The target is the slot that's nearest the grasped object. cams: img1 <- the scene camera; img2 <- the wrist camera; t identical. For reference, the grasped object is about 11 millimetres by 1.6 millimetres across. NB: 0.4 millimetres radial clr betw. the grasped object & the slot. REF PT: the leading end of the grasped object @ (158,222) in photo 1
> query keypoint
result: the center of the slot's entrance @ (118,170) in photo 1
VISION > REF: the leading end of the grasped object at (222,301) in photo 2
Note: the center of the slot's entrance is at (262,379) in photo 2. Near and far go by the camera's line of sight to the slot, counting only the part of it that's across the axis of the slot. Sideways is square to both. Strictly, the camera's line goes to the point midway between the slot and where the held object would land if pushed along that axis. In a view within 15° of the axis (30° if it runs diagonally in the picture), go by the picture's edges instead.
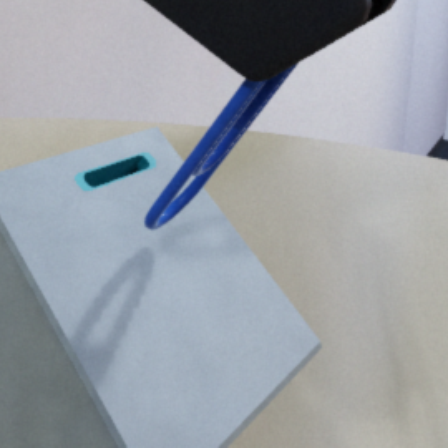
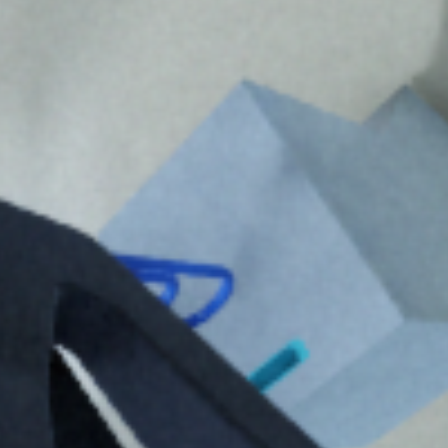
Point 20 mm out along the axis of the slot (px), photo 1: (190,66)
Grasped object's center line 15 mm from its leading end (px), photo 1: (219,141)
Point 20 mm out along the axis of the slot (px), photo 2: (153,381)
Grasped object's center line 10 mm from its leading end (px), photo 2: (169,298)
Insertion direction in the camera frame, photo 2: [0.68, 0.09, 0.72]
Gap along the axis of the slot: 2.6 mm
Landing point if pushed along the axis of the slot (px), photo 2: (234,302)
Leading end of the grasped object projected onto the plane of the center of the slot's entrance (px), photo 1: (149,234)

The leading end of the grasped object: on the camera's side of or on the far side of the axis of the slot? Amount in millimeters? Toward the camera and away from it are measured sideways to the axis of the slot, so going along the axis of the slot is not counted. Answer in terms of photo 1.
5.7 mm to the camera's side

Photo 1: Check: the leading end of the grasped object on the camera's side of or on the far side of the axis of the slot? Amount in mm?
5.7 mm to the camera's side

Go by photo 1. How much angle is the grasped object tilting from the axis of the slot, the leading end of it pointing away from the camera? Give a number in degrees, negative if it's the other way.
-1

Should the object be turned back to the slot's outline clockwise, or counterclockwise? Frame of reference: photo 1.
clockwise

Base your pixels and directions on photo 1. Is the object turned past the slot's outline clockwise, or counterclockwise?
counterclockwise

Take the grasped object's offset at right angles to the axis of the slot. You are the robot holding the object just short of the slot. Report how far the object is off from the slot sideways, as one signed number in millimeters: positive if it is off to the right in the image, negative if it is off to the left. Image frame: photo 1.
+8.3 mm

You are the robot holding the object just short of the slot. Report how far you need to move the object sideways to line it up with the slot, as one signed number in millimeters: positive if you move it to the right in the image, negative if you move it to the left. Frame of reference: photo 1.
-8.3 mm

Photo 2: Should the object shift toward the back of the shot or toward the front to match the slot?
Toward the front

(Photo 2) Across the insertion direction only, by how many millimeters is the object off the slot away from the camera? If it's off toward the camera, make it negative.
+4.3 mm
